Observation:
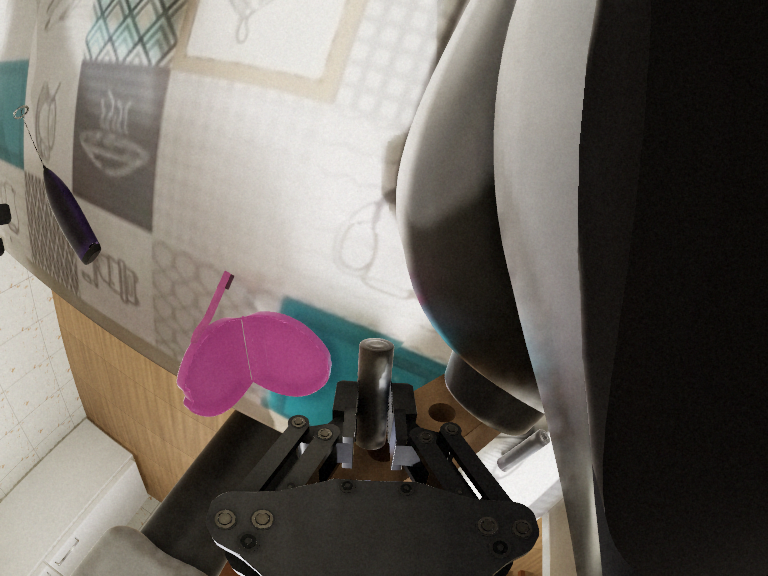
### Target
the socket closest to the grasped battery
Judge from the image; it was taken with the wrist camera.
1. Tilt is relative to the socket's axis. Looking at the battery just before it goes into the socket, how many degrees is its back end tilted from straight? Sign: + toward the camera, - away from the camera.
-11°
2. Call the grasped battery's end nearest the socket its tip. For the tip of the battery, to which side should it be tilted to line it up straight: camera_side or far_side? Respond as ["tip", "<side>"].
["tip", "far_side"]
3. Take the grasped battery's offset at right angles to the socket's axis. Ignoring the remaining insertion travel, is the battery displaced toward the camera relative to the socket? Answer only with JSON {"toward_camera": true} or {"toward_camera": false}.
{"toward_camera": true}
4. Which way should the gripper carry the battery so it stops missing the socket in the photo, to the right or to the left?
It should carry it to the right.
